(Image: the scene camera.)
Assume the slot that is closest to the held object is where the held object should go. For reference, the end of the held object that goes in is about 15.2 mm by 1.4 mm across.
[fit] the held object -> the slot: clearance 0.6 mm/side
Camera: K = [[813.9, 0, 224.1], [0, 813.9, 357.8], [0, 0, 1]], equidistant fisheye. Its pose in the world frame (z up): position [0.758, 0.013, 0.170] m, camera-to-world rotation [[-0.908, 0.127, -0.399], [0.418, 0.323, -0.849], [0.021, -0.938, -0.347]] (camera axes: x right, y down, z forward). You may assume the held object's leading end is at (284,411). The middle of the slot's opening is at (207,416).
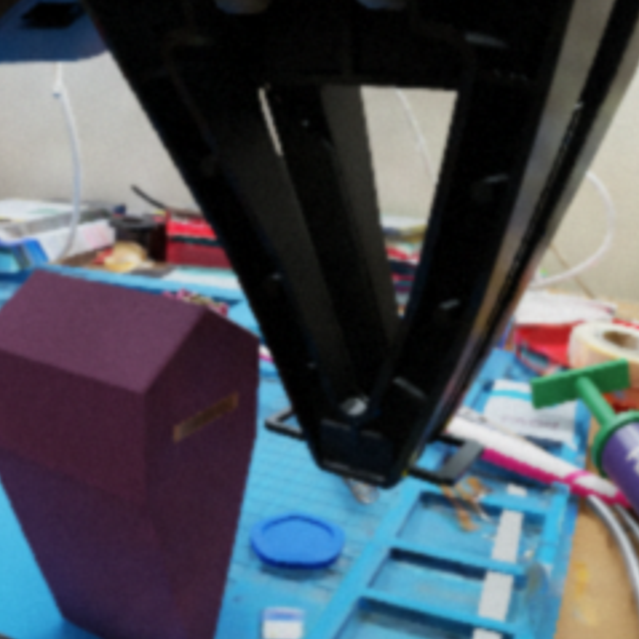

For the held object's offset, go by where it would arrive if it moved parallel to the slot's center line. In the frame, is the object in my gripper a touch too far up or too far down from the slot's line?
up
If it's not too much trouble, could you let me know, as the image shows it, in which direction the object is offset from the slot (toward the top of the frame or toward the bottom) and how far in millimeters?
Toward the top of the frame, 4.5 mm
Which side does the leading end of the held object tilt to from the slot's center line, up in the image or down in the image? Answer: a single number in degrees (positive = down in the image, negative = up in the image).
-1
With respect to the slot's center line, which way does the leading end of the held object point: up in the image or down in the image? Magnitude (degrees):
up, 1 degree
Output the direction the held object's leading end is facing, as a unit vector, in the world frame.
[0.50, -0.87, 0.01]
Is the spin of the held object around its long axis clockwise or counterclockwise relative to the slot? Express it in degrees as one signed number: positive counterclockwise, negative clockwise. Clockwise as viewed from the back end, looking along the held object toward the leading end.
-1
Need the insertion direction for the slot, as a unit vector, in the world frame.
[0.52, -0.86, 0.00]
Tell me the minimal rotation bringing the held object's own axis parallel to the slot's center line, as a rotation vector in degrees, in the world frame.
[0, 0, 1]
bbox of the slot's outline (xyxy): [179, 395, 233, 438]
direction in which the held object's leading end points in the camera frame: [-0.82, -0.22, 0.53]
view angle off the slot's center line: 58 degrees
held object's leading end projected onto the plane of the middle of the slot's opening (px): (215,391)
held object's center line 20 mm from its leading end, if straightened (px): (394,441)
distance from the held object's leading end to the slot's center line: 4.5 mm
